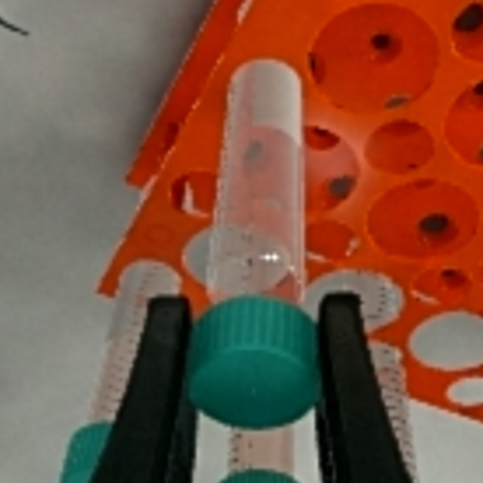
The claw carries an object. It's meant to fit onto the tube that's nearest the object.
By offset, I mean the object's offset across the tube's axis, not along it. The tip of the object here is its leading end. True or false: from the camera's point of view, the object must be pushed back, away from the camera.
False

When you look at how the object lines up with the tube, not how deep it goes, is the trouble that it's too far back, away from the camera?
Yes
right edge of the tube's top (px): (305, 291)
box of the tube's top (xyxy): [206, 254, 305, 321]
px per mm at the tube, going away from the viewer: 4.1

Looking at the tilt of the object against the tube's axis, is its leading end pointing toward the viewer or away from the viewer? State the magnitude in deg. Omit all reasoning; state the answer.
away, 1°
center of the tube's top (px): (255, 289)

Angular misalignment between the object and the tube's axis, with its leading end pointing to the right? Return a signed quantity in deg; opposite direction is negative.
0
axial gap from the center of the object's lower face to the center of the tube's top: 6 mm
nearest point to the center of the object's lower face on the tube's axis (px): (254, 315)
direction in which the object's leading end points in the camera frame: [0.03, -0.59, 0.81]
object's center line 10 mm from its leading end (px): (253, 389)
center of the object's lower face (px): (256, 338)
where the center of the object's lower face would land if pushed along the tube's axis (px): (257, 311)
